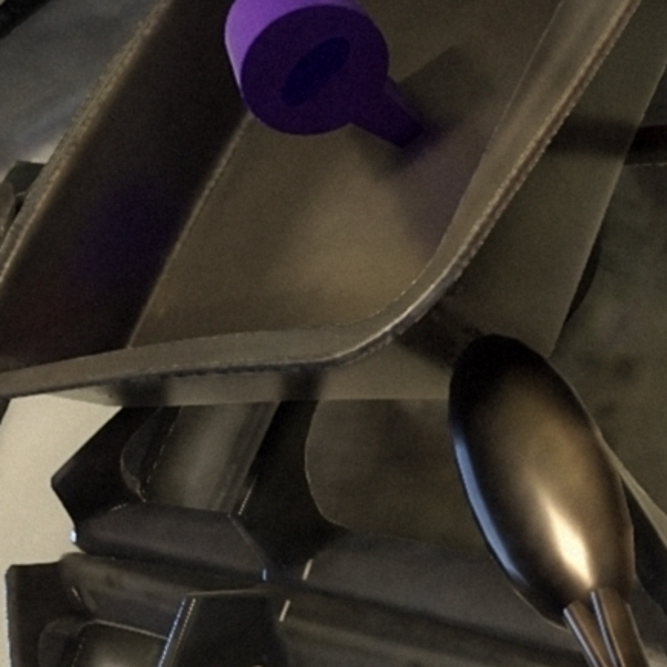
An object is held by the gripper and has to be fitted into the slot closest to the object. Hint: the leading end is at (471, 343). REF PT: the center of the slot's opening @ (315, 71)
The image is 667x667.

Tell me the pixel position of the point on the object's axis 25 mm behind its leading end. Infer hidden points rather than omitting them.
(521, 446)

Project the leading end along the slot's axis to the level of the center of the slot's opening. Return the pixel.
(327, 66)

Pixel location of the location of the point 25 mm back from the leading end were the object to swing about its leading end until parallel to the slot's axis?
(522, 446)

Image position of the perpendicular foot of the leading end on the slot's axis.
(451, 351)

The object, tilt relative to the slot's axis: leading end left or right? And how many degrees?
0°

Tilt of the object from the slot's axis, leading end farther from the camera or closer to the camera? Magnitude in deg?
0°
